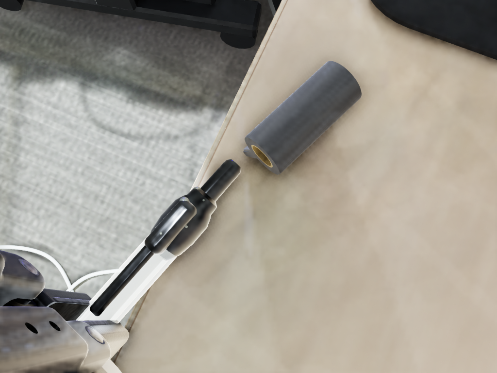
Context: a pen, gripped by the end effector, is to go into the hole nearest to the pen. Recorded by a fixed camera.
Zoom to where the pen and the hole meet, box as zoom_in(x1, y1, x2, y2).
zoom_in(150, 70, 320, 240)
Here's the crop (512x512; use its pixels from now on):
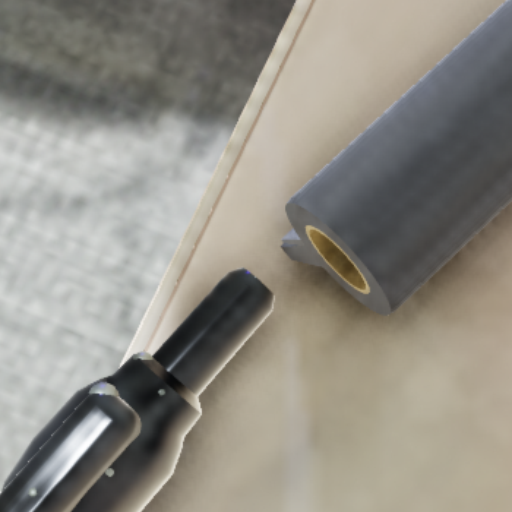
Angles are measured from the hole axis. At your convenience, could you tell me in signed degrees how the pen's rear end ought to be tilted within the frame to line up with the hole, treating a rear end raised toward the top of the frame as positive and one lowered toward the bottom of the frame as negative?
+6°
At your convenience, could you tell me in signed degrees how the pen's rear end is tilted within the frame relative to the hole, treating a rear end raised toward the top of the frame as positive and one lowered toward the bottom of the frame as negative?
-6°
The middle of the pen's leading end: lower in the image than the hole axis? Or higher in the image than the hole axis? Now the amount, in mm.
Higher, 3.8 mm
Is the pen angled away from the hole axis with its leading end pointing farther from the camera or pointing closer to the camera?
Closer
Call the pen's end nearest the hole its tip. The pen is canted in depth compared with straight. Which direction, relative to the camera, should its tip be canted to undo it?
Away from the camera
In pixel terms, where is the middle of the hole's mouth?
(337, 259)
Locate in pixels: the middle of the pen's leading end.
(260, 280)
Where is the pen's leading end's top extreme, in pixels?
(237, 260)
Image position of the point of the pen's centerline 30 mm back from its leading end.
(62, 503)
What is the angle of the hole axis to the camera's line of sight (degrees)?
78 degrees
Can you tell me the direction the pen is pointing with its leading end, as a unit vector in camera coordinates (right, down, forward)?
[0.66, -0.75, 0.05]
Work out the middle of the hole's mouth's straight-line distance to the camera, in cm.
15.6 cm
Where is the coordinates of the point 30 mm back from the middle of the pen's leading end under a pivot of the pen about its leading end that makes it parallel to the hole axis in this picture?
(38, 484)
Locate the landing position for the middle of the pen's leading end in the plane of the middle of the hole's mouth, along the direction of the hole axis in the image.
(308, 235)
